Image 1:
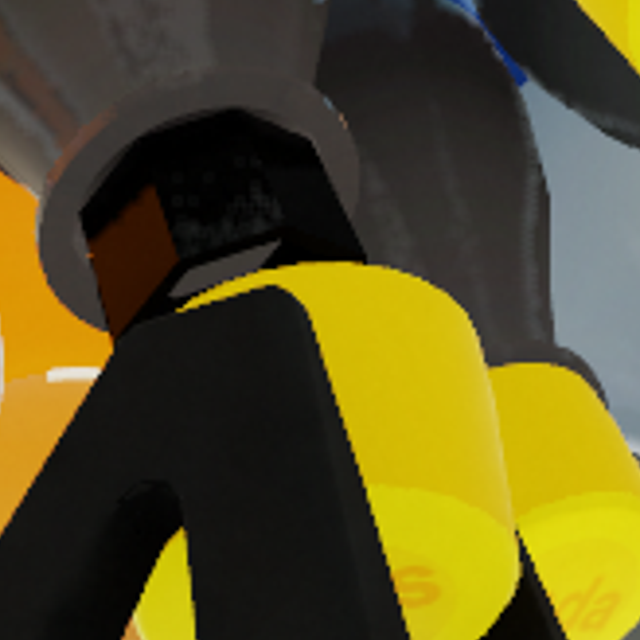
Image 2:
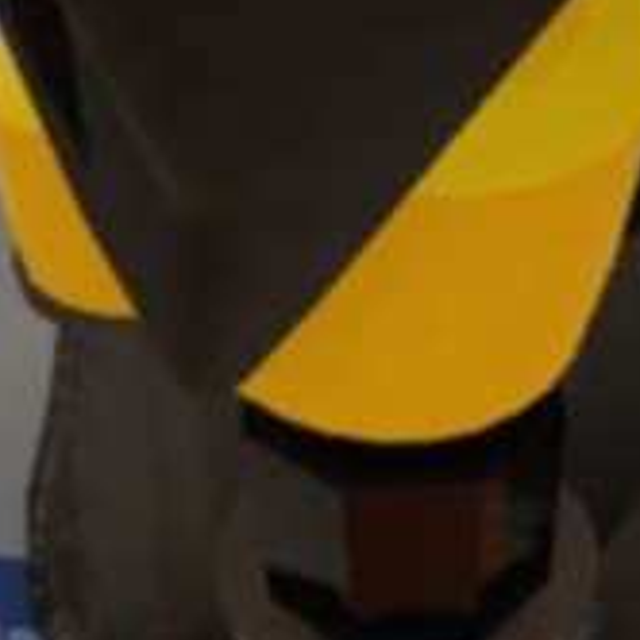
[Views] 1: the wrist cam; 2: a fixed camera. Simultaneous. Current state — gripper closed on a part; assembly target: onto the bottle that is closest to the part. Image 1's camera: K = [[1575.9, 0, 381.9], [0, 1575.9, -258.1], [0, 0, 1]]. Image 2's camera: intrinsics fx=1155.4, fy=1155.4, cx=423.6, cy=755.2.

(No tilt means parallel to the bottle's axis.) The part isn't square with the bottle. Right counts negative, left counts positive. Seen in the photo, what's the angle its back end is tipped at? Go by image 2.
-7°

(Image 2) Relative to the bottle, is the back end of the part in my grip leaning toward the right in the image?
Yes

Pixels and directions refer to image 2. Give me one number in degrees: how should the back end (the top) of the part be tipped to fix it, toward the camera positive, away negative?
-13°

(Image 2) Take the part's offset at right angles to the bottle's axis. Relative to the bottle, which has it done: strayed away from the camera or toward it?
away

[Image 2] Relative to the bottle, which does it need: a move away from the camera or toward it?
toward

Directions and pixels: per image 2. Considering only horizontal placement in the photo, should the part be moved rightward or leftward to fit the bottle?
It should be moved rightward.

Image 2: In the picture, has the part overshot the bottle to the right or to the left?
It has overshot to the left.

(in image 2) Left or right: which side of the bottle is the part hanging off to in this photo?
left
